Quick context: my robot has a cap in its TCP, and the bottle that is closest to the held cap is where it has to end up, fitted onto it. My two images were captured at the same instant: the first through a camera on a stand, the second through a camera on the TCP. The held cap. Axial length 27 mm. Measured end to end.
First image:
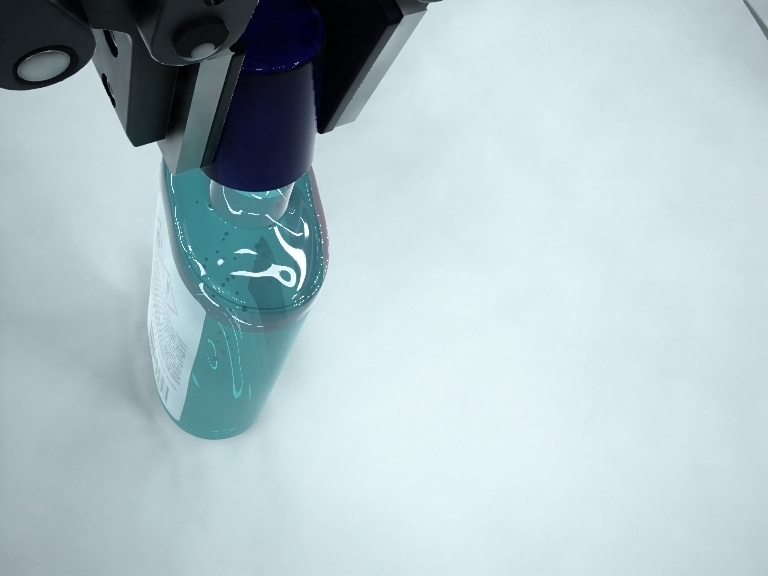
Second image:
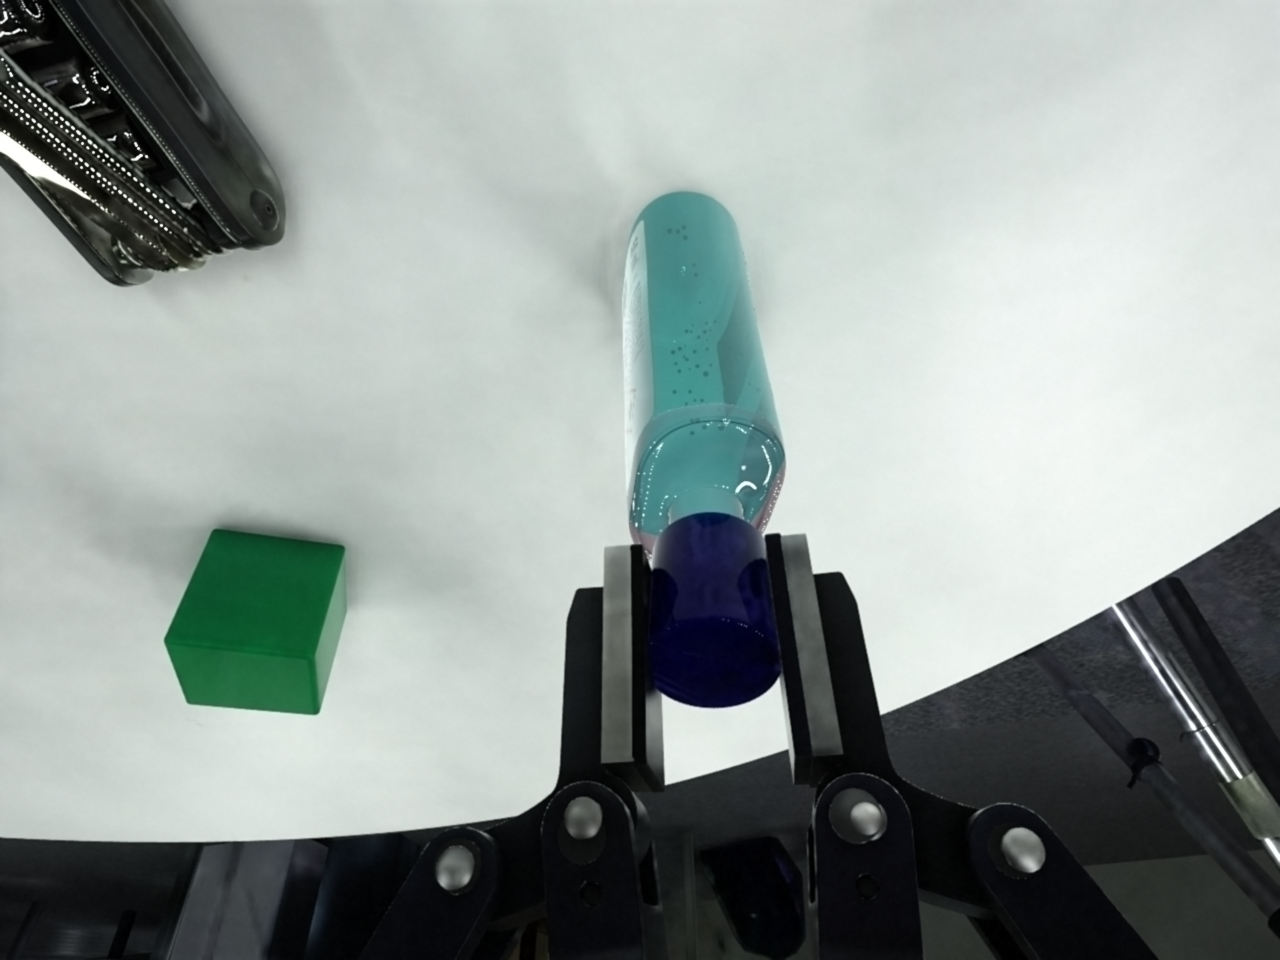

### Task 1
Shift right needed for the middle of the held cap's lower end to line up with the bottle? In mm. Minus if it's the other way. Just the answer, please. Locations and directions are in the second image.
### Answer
-0.2

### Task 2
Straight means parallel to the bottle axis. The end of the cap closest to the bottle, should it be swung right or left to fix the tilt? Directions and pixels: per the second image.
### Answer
It should be swung left.

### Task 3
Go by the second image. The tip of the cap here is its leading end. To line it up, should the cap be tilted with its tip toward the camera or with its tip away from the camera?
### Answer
Tilt it 12° with its tip toward the camera.

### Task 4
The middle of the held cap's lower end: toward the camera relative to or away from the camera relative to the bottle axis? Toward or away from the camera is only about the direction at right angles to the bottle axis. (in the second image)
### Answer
toward
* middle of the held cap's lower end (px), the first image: (254,147)
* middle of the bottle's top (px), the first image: (249,195)
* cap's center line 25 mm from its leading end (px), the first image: (253,33)
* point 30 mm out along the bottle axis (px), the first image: (273,96)
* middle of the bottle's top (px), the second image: (705,512)
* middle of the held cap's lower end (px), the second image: (710,555)
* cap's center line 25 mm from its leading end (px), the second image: (711,658)
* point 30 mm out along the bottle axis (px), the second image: (718,643)
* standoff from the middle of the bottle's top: 12.4 mm
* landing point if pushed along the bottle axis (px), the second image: (705,505)
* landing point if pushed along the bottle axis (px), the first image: (245,185)
